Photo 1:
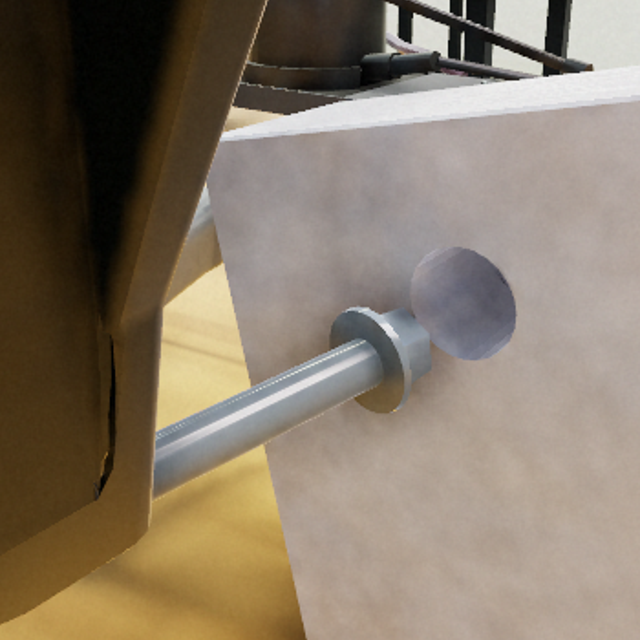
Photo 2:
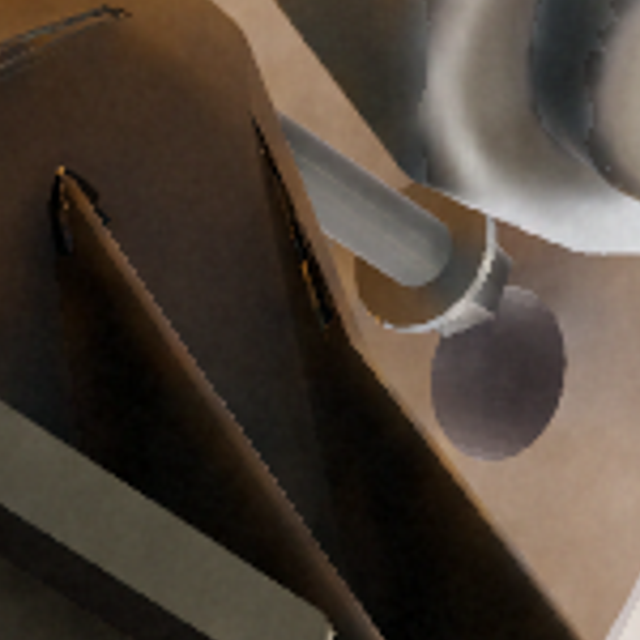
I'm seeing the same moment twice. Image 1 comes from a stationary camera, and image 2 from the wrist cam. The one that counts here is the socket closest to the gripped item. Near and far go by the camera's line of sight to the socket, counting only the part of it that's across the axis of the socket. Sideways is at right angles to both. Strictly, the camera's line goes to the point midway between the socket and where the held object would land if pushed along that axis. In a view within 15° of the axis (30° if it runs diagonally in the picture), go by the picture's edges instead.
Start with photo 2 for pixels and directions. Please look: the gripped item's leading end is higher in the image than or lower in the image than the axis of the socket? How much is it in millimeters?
Higher, 5.1 mm
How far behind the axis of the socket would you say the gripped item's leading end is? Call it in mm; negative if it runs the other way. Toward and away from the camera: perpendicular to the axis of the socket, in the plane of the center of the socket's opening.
1.3
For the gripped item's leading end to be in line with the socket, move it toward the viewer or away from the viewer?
Toward
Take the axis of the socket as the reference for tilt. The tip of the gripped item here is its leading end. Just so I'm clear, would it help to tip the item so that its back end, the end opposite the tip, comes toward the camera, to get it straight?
No
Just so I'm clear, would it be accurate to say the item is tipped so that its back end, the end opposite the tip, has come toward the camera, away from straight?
Yes
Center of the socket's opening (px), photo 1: (461, 304)
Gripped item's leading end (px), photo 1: (410, 340)
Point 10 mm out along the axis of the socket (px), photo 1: (406, 342)
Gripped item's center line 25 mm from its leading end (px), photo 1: (193, 447)
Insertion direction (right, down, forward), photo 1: [0.57, -0.31, 0.76]
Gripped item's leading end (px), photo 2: (470, 285)
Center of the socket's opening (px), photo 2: (497, 372)
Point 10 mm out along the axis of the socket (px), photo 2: (396, 347)
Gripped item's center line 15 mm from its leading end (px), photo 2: (342, 199)
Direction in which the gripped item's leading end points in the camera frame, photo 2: [0.58, 0.44, 0.68]
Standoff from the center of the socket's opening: 3.2 mm
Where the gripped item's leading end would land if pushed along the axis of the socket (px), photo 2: (501, 294)
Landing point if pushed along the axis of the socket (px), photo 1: (427, 329)
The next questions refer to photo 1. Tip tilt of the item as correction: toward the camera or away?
As correction, the tip should be tilted 10.6° away from the camera.
